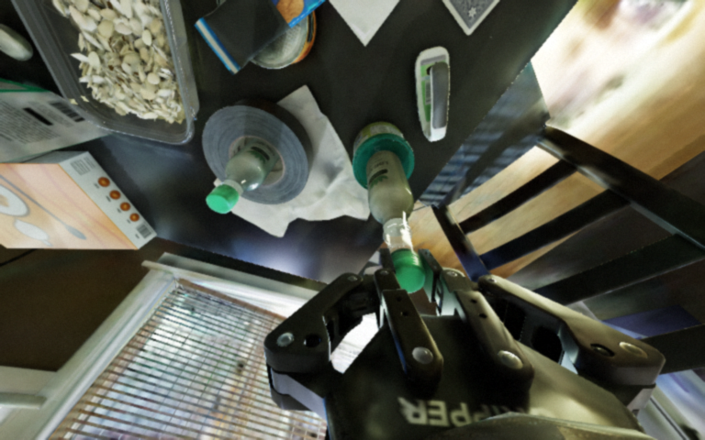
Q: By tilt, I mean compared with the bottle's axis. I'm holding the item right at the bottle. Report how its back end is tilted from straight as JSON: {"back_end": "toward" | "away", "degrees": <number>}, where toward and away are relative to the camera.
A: {"back_end": "toward", "degrees": 14}
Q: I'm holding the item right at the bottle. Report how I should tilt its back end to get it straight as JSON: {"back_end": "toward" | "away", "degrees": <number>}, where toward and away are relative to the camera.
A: {"back_end": "away", "degrees": 14}
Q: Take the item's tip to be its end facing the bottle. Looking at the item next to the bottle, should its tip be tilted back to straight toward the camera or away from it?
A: Its tip should be tilted back toward the camera.
